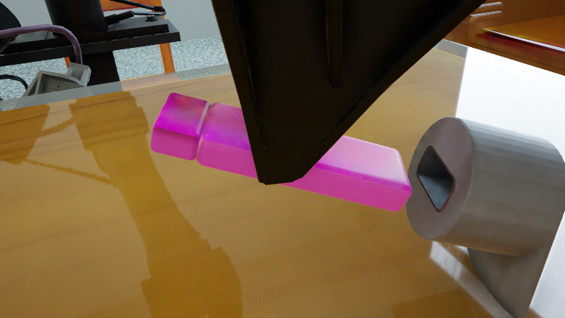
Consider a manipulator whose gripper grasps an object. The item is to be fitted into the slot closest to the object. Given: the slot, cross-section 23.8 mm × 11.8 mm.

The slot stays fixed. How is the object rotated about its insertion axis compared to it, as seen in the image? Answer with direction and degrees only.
clockwise 8 degrees
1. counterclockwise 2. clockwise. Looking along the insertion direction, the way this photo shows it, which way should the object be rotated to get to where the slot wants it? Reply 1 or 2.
1
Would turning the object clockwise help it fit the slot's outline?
No.
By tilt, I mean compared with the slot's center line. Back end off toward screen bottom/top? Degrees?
Toward screen top, 2°
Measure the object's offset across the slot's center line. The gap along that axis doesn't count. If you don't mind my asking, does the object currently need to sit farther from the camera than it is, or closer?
farther
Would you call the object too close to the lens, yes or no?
Yes
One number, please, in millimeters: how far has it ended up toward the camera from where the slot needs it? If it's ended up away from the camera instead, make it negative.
+1.9 mm
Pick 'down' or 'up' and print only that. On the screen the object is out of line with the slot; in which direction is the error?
down
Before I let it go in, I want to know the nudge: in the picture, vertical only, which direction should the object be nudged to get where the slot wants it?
Up
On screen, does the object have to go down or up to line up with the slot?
Up
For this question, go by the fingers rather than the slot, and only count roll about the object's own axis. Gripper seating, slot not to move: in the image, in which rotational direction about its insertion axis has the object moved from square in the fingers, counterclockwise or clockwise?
Clockwise
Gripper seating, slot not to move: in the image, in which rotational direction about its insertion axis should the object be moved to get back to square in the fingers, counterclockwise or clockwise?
Counterclockwise
